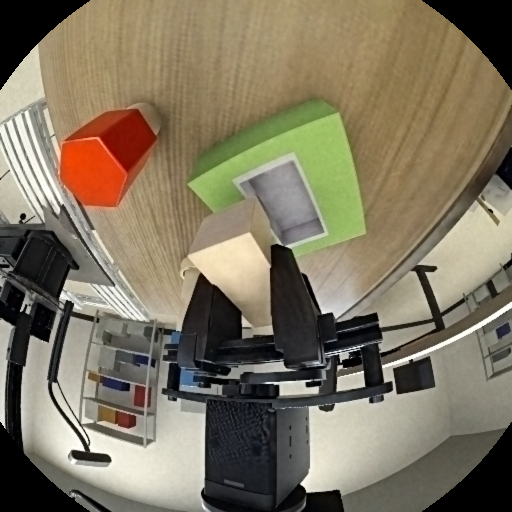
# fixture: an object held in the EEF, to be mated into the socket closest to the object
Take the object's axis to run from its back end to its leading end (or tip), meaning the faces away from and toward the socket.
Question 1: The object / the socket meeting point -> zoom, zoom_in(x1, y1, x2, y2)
zoom_in(100, 80, 400, 380)
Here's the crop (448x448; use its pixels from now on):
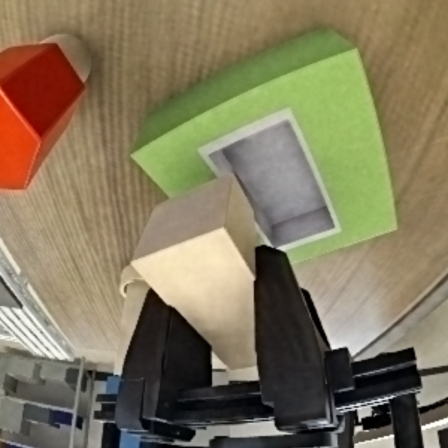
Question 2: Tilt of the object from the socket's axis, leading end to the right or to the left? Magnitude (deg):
Right, 4°
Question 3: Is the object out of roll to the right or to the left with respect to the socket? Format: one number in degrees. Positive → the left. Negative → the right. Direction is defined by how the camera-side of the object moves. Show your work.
Across its leading end, its midline runs from (200,267) to (271,244)
Matched to the socket, that would run from (201,268) to (271,243)
So it's rolled about 2° to the right
Answer: -2
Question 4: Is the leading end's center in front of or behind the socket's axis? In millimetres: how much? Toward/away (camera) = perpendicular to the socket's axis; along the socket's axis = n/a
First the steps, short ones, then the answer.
Leading end at (234,256), socket at (280,194)
Gap along the axis ≈ 35.2 mm
Pushed straight in, it lands at (232,194)
Its miss has a component of 6.0 px toward the viewer
Scale that way ≈ 1.67 px/mm
Offset = 6.0 / 1.67 = 3.6 mm
Answer: In front, 3.6 mm
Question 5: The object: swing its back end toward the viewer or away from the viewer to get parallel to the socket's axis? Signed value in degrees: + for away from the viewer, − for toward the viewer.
12
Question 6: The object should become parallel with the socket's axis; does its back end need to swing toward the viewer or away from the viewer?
Away
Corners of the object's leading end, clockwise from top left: (155,204), (232,170), (299,299), (236,314)
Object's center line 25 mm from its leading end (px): (228,309)
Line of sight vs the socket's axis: 42°
